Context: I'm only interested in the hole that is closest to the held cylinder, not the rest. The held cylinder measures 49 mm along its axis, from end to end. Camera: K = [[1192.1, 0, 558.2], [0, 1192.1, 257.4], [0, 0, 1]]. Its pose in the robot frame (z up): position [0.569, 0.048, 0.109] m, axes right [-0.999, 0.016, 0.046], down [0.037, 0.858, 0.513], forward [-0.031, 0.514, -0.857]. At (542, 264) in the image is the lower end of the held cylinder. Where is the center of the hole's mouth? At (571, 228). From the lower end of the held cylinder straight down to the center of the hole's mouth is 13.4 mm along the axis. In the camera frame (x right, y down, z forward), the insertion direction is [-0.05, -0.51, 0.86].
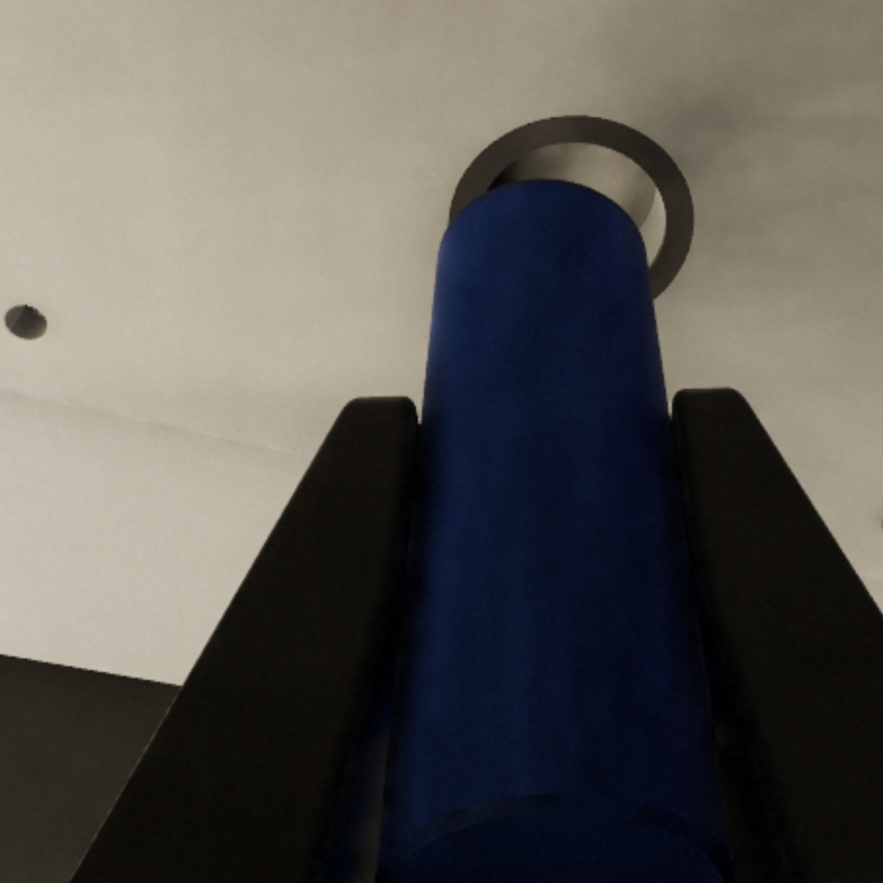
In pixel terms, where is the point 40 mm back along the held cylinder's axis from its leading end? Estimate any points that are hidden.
(551, 723)
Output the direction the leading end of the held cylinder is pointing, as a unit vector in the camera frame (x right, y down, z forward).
[-0.02, -0.59, 0.81]
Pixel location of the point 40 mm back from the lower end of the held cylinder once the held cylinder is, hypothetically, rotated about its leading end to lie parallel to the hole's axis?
(569, 679)
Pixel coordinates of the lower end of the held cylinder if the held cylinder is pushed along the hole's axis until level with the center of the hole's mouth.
(537, 185)
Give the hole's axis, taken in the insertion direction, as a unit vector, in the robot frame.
[0.00, 0.00, -1.00]
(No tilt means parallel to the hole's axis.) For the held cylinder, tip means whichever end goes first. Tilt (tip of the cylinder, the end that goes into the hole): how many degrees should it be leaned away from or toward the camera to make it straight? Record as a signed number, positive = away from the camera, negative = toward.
4.9°
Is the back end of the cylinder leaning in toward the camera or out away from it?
away
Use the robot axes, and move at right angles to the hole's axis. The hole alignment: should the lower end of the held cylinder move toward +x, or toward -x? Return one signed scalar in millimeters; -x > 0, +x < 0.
+3
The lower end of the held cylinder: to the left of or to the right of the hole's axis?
Left
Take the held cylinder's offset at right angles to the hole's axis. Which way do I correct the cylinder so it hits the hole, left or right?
right
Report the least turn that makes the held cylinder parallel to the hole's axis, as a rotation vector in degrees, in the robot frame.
[5, -1, 0]
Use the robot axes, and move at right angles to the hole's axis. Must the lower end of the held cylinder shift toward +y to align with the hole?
Yes
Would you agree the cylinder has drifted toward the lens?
Yes
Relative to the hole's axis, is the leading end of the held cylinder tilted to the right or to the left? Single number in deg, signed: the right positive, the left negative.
+1.6
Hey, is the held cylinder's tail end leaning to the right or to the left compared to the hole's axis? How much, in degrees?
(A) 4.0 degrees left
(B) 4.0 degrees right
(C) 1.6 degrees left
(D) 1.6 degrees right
C
